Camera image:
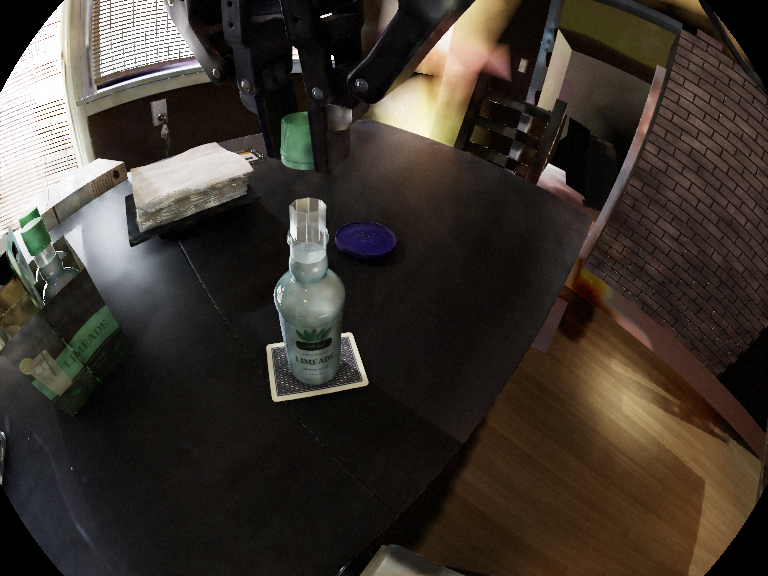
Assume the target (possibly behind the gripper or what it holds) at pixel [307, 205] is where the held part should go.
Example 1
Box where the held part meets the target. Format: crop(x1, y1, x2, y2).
crop(220, 90, 380, 250)
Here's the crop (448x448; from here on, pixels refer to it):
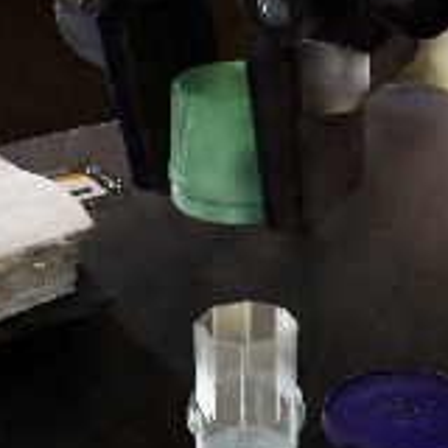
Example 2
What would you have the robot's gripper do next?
Swing the held part's tail end 6° away from the camera, pivoting on its bottom. Then slide it straight on.
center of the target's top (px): (245, 323)
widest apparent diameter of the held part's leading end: 136 px
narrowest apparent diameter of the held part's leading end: 55 px
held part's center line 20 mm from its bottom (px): (244, 91)
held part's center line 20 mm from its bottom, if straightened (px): (244, 88)
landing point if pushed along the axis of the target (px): (239, 325)
